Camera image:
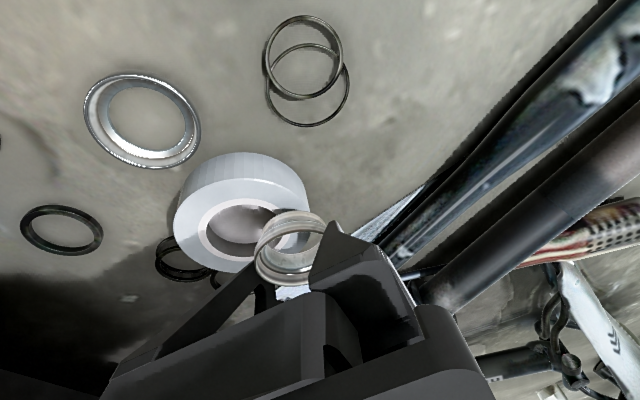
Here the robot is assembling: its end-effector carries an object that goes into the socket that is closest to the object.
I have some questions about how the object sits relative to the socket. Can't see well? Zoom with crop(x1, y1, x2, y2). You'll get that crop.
crop(120, 120, 400, 400)
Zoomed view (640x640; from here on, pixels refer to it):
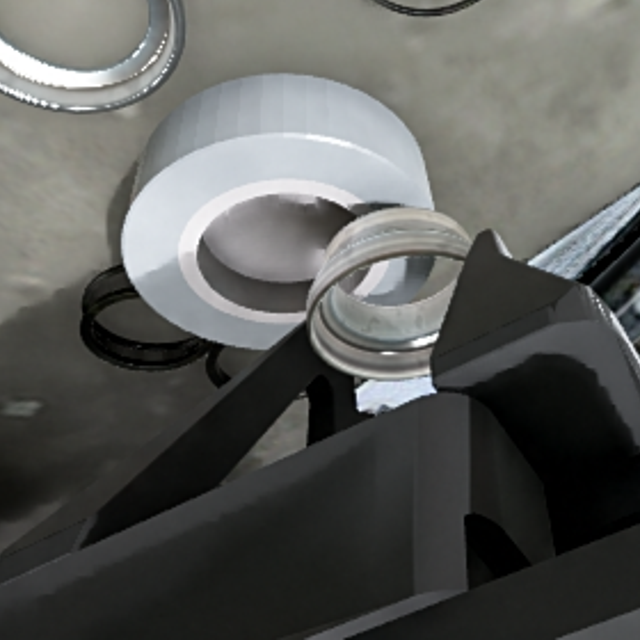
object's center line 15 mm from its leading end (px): (406, 312)
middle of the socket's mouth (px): (287, 257)
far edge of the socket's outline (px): (295, 312)
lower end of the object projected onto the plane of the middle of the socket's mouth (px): (394, 228)
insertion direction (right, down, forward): [-0.17, -0.65, 0.74]
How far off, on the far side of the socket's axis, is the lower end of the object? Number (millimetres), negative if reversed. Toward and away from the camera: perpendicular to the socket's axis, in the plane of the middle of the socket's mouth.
-6.7
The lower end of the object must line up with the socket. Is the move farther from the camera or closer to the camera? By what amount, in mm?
farther, 6.7 mm
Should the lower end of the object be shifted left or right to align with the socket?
left
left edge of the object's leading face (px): (322, 268)
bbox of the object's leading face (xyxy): [323, 205, 472, 310]
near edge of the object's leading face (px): (399, 205)
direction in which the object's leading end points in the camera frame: [-0.17, -0.64, 0.75]
